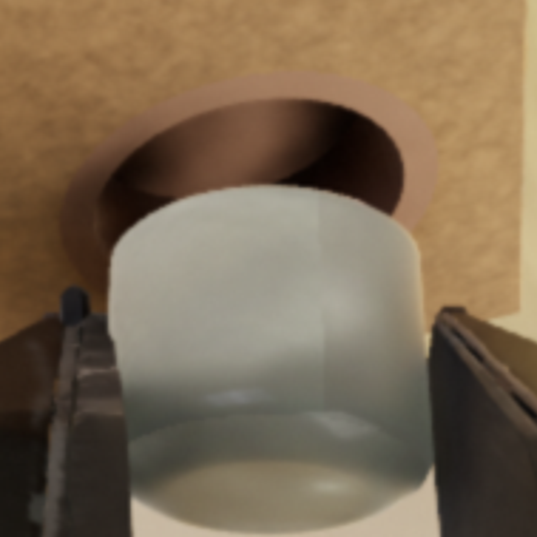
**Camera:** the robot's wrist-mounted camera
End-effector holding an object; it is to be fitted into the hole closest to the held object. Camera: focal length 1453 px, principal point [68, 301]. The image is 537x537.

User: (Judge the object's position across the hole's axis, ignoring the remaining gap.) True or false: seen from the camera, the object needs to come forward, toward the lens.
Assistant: False
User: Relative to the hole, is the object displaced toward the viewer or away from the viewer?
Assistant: Toward the viewer
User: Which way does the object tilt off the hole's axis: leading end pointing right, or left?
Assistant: right
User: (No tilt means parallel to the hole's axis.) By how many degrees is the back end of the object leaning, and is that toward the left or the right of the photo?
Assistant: 11°, toward the left.
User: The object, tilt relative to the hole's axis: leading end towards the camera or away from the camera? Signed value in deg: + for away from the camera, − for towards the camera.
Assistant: -6
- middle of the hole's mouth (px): [248, 207]
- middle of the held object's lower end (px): [263, 262]
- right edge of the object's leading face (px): [419, 251]
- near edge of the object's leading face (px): [240, 182]
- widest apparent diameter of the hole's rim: 316 px
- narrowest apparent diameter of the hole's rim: 191 px
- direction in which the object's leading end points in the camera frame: [0.05, -0.89, 0.46]
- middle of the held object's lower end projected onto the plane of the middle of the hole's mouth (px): [246, 193]
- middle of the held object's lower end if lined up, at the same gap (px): [265, 276]
